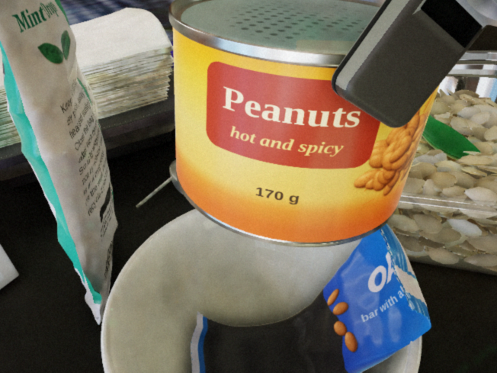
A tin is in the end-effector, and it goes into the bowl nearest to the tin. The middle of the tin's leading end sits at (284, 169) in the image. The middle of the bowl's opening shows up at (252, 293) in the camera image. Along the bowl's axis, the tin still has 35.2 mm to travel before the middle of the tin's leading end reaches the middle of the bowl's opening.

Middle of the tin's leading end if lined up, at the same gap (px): (243, 226)
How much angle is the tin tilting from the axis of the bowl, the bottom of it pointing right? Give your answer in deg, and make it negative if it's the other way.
-10
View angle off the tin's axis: 57°
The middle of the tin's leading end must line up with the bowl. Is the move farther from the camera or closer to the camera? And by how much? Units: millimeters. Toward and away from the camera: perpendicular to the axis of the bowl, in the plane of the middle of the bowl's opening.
29.6 mm closer
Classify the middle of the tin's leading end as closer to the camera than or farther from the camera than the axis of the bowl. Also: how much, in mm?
29.6 mm farther
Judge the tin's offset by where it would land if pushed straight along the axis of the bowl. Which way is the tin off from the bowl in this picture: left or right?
right
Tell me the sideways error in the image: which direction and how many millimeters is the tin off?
Right, 16.4 mm
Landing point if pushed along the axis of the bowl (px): (287, 233)
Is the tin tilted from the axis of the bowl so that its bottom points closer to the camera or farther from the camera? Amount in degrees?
2° closer
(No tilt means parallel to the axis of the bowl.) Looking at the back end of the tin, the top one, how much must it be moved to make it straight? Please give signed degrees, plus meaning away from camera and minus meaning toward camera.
-2°
